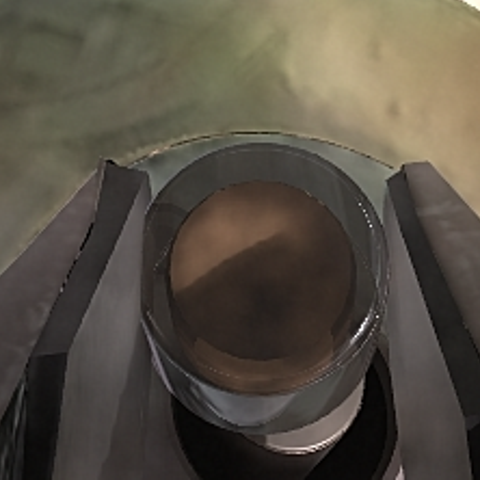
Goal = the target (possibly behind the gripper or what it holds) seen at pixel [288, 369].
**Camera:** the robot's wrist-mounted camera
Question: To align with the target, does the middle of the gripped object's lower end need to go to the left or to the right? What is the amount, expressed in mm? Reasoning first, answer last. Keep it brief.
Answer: Bottom at (261, 311), target at (288, 369)
Gap along the axis ≈ 16.5 mm
Pushed straight on, it lands at (228, 364)
Its miss has a component of 59.7 px to the left
Scale that way ≈ 8.66 px/mm
Offset = 59.7 / 8.66 = 6.9 mm
Answer: Right, 6.9 mm
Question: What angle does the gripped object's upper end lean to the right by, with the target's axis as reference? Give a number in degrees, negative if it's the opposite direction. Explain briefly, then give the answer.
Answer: Bottom at (261, 311)
10 mm back along its center line: (261, 282)
If it were straight, that would be at (284, 274)
The difference has a component of 23.2 px to the left
At about 9.93 px/mm, that's 23.2 / 9.93 = 2.3 mm
Its upper end leans asin(2.3 / 10) = 13° that way, so its bottom points to the right
Answer: -13
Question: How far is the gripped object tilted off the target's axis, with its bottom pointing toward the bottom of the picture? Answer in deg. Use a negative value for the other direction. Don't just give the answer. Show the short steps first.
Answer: Bottom at (261, 311)
10 mm back along its center line: (261, 282)
If it were straight, that would be at (284, 274)
The difference has a component of 8.1 px toward the bottom of the picture
At about 9.81 px/mm, that's 8.1 / 9.81 = 0.8 mm
Its upper end leans asin(0.8 / 10) = 5° that way, so its bottom points toward the top of the picture
Answer: -5
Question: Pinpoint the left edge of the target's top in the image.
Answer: (207, 363)
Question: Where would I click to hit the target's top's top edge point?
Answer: (286, 289)
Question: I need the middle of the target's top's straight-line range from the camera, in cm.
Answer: 17.7 cm
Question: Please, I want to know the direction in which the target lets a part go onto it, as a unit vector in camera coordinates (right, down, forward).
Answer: [-0.22, 0.60, 0.77]
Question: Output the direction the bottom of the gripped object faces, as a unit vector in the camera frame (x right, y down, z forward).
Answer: [0.02, 0.55, 0.84]
